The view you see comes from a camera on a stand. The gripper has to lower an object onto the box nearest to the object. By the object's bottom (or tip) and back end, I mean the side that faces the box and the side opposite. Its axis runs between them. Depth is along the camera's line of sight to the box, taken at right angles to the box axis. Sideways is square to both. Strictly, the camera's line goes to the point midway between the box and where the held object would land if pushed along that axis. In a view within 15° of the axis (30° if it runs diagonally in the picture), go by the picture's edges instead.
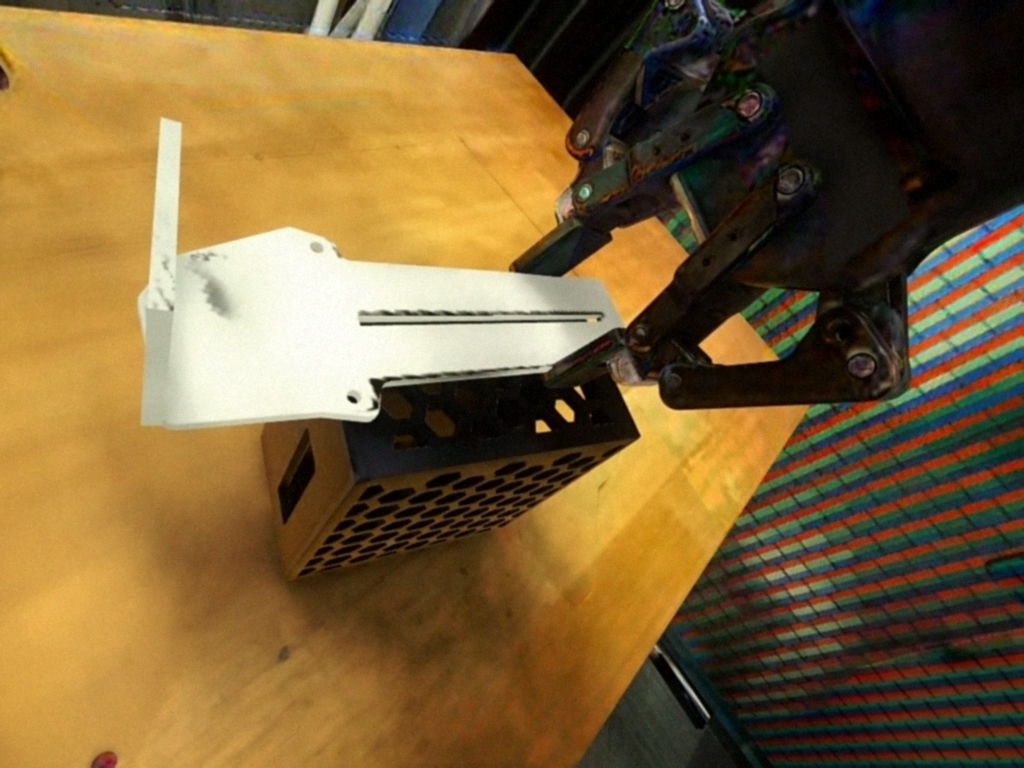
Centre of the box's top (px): (495, 367)
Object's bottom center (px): (450, 332)
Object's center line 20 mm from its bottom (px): (478, 299)
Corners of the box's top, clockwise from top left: (313, 282), (578, 298), (643, 437), (359, 481)
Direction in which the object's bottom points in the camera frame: [-0.52, 0.44, 0.73]
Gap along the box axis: 27.9 mm
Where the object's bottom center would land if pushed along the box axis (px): (420, 375)
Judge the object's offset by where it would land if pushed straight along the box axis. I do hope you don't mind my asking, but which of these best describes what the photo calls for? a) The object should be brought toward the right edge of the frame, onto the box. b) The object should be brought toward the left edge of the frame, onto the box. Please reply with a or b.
a
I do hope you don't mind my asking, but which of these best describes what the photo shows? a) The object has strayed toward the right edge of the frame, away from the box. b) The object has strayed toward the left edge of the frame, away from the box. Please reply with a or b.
b
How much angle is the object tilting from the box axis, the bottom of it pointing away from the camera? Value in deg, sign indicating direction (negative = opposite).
2
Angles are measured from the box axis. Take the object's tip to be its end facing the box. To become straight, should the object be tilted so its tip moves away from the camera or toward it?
It should be tilted so its tip moves toward the camera.
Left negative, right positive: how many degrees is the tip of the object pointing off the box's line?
-4°
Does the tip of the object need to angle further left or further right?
Further right
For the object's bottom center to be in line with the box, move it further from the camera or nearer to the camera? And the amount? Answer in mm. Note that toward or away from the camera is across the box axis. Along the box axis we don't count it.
Further, 27.5 mm
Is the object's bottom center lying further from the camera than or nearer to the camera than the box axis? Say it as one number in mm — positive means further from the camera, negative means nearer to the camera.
-27.5
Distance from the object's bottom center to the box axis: 34.8 mm
